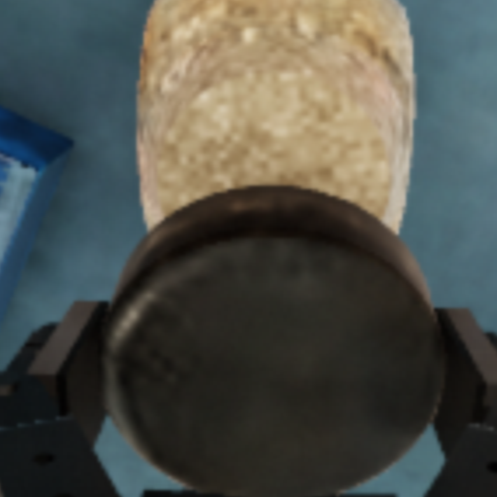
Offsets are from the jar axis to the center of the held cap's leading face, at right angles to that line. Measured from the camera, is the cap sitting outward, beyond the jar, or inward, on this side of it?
Outward
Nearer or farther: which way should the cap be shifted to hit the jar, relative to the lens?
Nearer
